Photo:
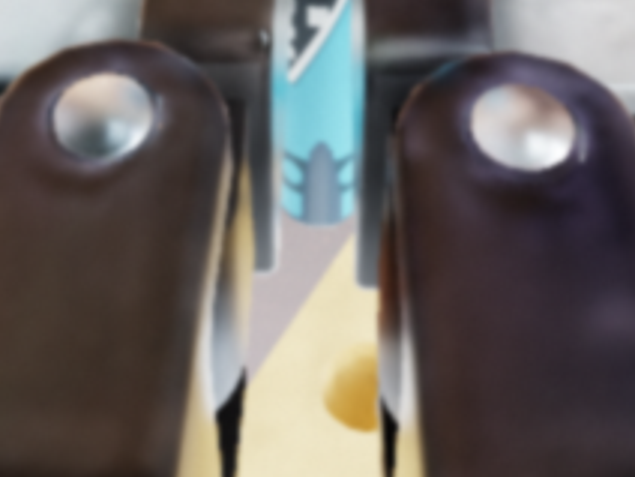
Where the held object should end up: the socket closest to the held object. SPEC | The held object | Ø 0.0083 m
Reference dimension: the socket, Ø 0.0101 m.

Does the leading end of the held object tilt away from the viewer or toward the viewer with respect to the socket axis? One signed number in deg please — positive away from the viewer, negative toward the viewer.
-4
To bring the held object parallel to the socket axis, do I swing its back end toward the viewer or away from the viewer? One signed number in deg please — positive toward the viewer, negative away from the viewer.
4
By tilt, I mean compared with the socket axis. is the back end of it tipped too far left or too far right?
right
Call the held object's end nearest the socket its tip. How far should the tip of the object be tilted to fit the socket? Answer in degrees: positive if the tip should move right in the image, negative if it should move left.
+2°
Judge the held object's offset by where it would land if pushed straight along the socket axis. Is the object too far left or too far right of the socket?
left
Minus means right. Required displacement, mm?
-4.3 mm
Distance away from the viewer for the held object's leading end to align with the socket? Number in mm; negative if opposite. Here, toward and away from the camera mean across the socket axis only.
-3.4
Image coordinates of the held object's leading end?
[319, 204]
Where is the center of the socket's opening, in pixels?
[366, 386]
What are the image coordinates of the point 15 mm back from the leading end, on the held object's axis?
[320, 97]
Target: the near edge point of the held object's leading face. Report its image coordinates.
[319, 237]
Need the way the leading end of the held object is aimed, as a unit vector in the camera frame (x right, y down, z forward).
[0.02, 0.78, 0.63]
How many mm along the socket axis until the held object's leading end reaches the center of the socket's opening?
29.3 mm
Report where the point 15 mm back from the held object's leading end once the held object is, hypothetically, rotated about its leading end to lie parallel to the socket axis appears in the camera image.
[315, 106]
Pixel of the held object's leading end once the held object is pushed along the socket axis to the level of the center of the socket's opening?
[325, 356]
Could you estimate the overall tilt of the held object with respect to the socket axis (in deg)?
5
